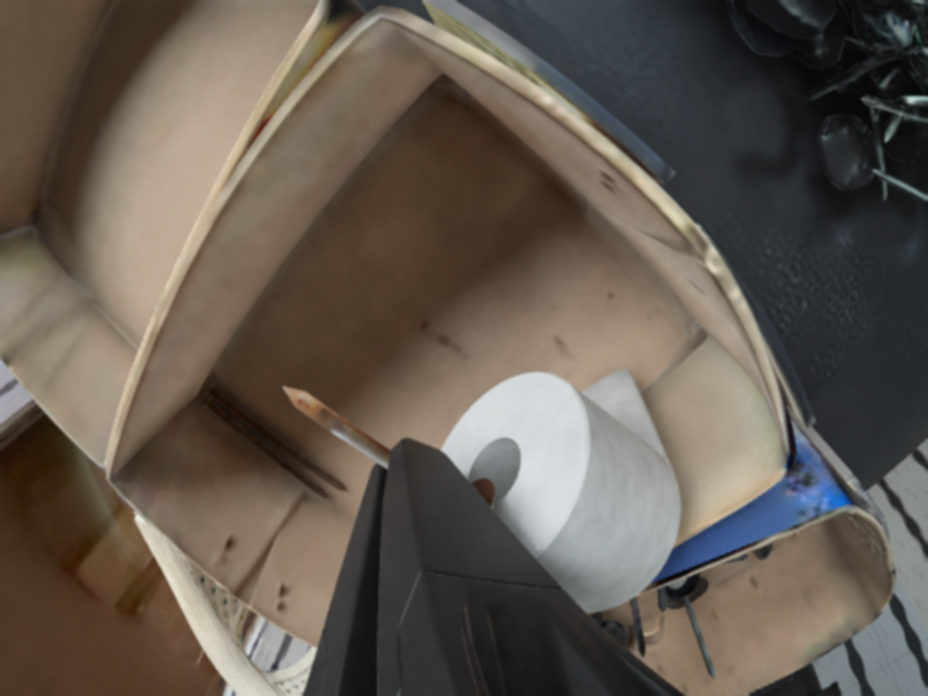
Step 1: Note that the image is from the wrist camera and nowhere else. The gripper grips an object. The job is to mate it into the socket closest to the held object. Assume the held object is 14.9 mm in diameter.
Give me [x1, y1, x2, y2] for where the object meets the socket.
[260, 310, 630, 680]
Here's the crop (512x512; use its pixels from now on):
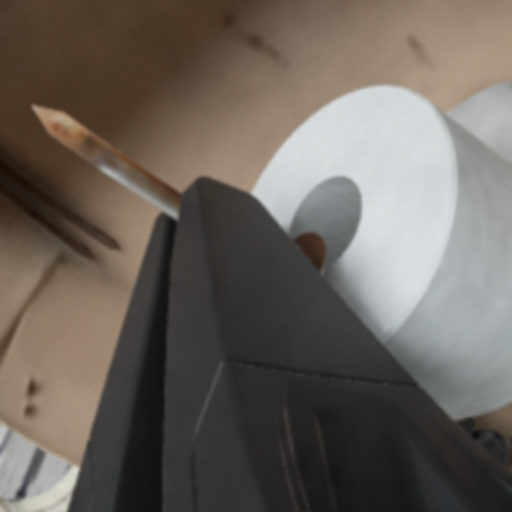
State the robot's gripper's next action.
Swing the object's back end 6° down in the image and 10° towards the camera, pivoting on its leading end. Shift the object 9.6 mm up in the image and 4.5 mm away from the camera. Then slide it straight in.
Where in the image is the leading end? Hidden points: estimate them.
(297,280)
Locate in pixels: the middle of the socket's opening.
(322,223)
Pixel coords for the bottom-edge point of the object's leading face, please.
(271,323)
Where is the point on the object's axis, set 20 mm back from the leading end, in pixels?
(186,212)
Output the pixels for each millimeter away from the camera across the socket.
3.8
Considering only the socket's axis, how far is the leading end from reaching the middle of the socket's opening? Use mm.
2.9 mm
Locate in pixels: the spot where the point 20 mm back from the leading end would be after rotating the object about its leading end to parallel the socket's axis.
(186,231)
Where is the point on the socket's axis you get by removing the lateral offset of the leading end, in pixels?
(309,216)
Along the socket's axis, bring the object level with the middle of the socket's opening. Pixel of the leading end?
(312,286)
